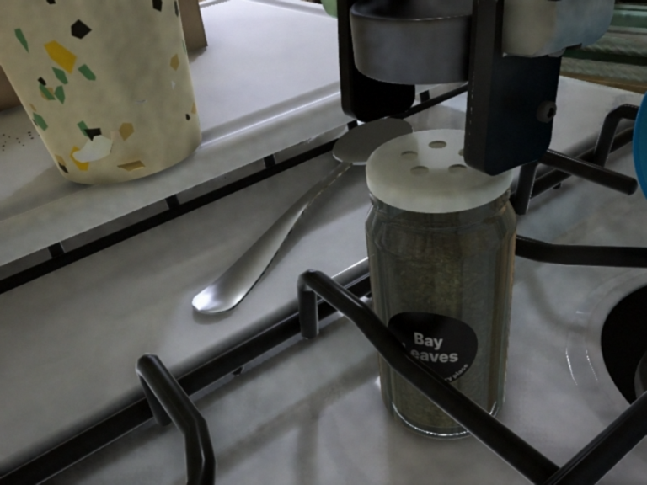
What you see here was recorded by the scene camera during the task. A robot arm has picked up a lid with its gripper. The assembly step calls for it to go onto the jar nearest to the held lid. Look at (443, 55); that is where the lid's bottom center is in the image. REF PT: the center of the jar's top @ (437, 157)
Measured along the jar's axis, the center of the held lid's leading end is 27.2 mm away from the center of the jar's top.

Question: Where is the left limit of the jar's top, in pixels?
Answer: (365, 160)

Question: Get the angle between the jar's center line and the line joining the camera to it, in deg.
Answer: 63.4°

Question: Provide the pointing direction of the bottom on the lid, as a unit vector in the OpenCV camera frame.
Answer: [0.14, 0.83, 0.54]

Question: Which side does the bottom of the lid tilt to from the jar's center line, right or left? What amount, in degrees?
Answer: right, 0.8°

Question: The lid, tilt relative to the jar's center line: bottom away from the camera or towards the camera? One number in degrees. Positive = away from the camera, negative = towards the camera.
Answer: -0.8

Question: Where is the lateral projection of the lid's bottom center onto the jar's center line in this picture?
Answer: (435, 57)

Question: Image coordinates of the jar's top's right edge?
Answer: (513, 154)

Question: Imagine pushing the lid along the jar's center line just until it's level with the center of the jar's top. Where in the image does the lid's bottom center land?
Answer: (444, 154)

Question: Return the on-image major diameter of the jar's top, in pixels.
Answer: 147 px

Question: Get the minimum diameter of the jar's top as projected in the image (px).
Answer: 65 px
